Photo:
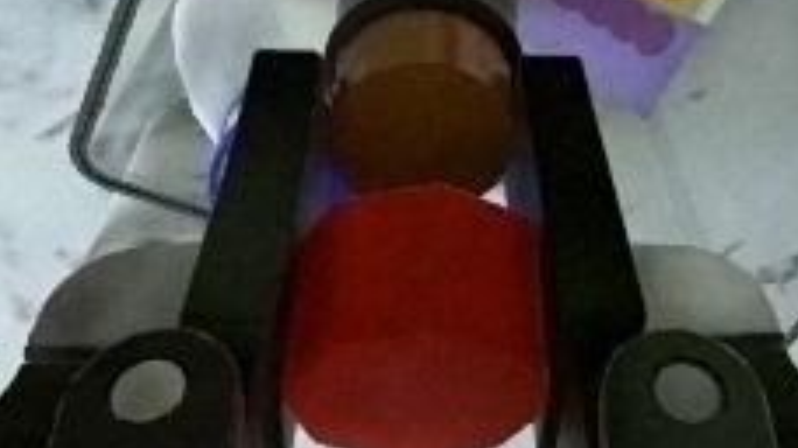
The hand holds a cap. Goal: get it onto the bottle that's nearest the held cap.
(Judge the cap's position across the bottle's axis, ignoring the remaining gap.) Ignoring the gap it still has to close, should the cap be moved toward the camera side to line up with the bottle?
Yes
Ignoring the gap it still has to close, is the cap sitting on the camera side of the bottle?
No
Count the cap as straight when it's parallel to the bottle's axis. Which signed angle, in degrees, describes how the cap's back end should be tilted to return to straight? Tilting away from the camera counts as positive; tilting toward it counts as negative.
-11°
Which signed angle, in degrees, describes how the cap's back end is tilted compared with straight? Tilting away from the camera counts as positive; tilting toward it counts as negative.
+11°
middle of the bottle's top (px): (421, 142)
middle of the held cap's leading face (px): (421, 264)
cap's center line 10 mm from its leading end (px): (420, 360)
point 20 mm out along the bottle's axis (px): (418, 281)
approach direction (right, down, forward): [-0.06, -0.49, 0.87]
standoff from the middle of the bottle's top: 12.9 mm
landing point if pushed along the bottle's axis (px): (423, 177)
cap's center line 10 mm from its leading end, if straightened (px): (419, 347)
